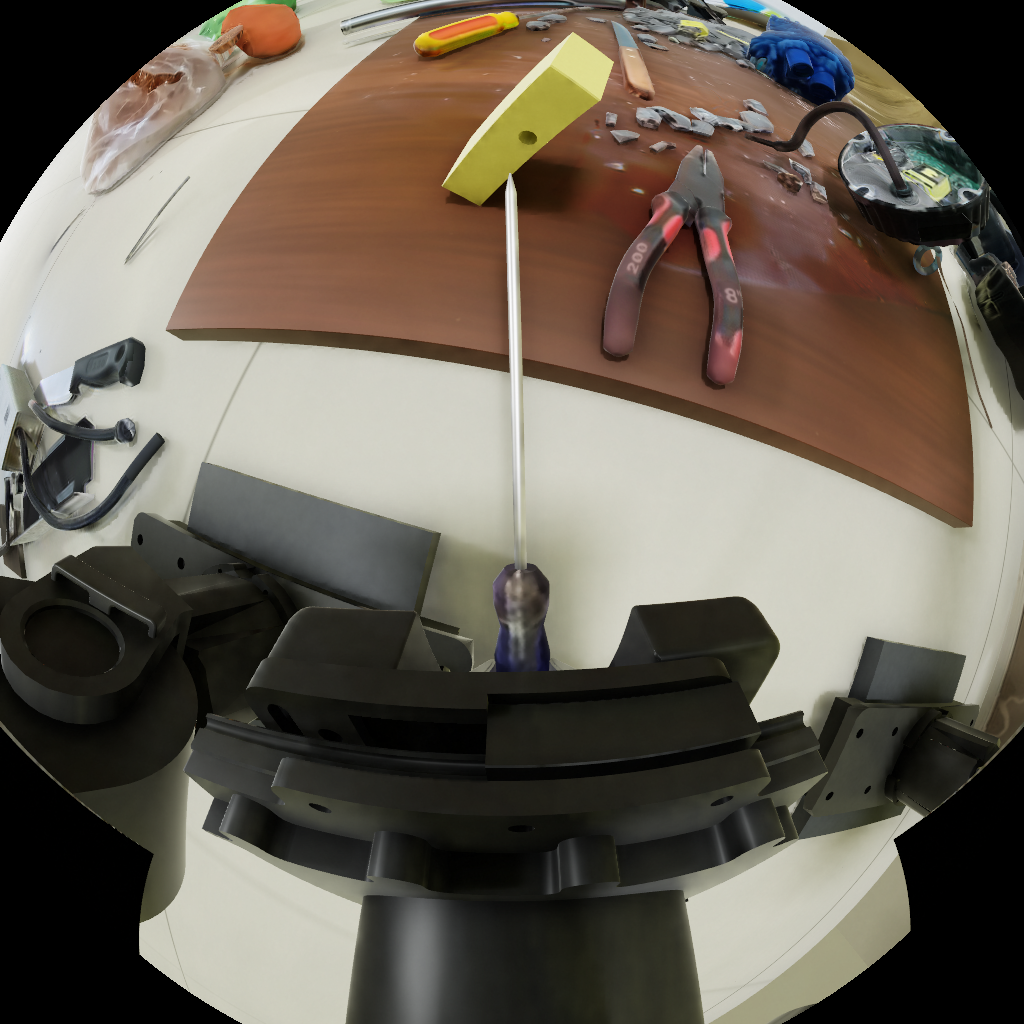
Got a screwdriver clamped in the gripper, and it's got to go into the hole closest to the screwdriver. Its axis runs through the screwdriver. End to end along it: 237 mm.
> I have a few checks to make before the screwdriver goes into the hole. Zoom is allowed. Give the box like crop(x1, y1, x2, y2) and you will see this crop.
crop(430, 70, 590, 230)
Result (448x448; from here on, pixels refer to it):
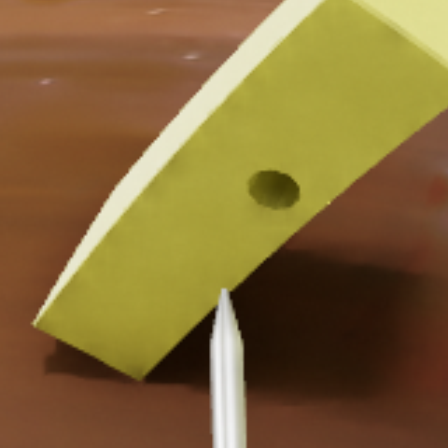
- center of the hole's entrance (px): (273, 189)
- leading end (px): (224, 289)
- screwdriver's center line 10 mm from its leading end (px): (226, 342)
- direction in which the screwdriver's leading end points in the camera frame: [-0.03, -0.98, -0.19]

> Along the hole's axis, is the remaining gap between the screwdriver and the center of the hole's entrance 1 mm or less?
no
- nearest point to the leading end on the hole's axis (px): (221, 297)
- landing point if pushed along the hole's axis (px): (277, 182)
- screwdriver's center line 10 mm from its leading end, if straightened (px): (205, 330)

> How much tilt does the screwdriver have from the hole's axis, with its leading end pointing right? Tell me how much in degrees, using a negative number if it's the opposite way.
-19

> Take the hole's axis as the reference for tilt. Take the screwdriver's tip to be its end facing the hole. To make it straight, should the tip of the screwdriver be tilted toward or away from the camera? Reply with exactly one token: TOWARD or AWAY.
AWAY

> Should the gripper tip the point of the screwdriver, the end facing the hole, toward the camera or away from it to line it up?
Away from it

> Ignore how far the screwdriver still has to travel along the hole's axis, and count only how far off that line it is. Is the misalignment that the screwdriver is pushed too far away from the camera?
No

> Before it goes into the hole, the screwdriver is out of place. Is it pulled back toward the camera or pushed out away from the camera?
Pulled back
